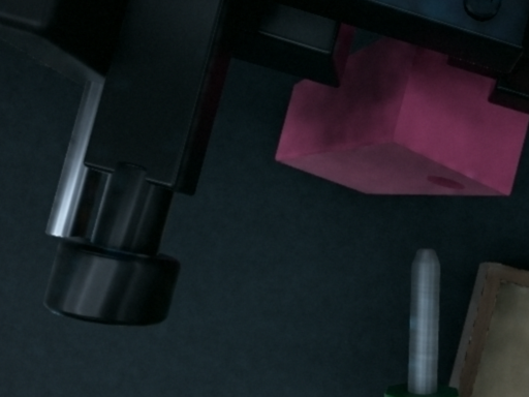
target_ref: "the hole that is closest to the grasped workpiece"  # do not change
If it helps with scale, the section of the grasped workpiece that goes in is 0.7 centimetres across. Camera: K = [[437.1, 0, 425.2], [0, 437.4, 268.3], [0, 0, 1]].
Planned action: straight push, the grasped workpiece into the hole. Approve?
No. Tilt the grasped workpiece's rear end 13 degrees left, pivoting on its leading end. Move the grasped workpiece 3 mm farther from the camera. Then push it straight in.
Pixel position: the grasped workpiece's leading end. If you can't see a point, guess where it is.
[426, 249]
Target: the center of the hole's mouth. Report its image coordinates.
[445, 182]
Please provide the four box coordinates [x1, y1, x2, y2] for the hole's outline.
[425, 175, 465, 189]
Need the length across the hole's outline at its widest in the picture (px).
41 px
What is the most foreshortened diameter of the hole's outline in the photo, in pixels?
9 px
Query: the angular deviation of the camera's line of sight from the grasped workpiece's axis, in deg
86 degrees
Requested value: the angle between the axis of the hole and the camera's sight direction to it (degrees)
78 degrees
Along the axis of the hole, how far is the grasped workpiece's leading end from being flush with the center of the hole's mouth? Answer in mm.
18 mm
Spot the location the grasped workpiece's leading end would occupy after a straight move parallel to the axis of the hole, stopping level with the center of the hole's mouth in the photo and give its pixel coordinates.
[444, 180]
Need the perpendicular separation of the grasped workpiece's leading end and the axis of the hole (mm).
3 mm
